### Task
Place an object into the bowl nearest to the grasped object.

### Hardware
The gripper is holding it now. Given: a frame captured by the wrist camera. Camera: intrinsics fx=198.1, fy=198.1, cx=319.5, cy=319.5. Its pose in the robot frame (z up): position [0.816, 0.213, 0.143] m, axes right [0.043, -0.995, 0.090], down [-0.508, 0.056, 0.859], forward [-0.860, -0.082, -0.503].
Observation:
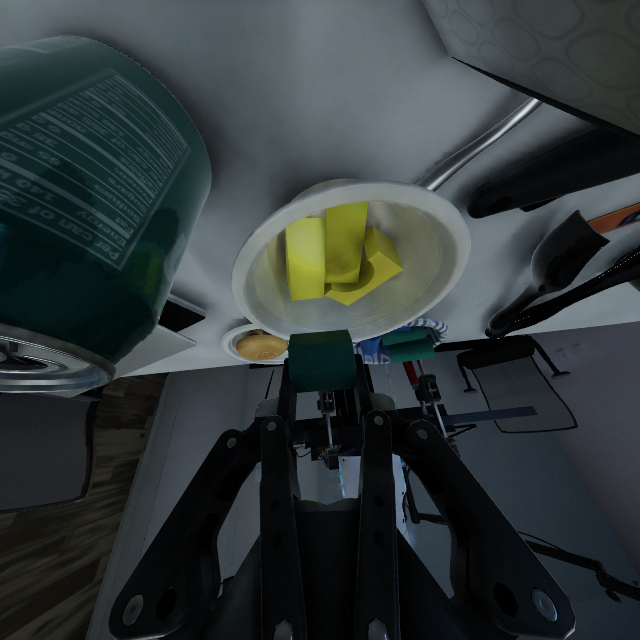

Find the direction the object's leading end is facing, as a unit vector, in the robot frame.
[0.17, 0.00, -0.98]
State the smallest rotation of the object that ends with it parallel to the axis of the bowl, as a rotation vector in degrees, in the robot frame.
[0, 10, 0]
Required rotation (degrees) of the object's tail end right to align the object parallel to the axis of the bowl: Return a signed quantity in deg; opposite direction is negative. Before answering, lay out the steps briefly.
Leading end at (319, 334)
30 mm back along its center line: (323, 377)
If it were straight, that would be at (323, 376)
The difference has a component of 1.2 px left
At about 1.51 px/mm, that's 1.2 / 1.51 = 0.8 mm
Its tail end leans asin(0.8 / 30) = 2° that way, so its leading end points right
Answer: 2
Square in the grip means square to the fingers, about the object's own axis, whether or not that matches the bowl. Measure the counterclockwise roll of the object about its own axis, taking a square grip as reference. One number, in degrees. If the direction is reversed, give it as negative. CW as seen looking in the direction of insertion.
-2
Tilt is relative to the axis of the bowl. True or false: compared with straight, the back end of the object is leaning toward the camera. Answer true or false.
false
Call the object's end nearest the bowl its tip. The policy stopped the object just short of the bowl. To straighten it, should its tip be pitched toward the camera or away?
Its tip should be pitched away from the camera.
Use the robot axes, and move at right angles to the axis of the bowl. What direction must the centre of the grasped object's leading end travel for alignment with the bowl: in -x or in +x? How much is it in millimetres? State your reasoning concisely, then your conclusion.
Move right ≈ 23.5 mm, along [0.17, -0.98, 0.00]
Move away from the camera ≈ -8.9 mm, along [-0.98, -0.17, 0.00]
x: 23.5 × 0.17 + -8.9 × -0.98 = 12.7 mm
Answer: +x, 12.7 mm
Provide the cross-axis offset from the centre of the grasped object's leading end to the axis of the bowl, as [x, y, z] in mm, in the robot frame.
[12.8, -21.6, 0.0]
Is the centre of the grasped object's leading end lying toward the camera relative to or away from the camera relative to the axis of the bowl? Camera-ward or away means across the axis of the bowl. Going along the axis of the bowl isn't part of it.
away
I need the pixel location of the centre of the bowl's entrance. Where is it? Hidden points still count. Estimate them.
(347, 300)
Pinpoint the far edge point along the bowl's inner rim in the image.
(348, 339)
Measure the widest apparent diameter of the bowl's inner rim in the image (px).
215 px
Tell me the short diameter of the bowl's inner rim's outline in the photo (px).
131 px
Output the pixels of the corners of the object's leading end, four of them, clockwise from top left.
(289, 333), (348, 328), (345, 335), (293, 340)
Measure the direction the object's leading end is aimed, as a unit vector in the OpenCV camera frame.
[-0.08, -0.93, 0.35]
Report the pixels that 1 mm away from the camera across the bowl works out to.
0.8
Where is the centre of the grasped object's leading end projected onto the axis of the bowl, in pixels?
(352, 324)
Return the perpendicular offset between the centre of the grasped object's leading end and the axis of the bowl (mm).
25.1 mm
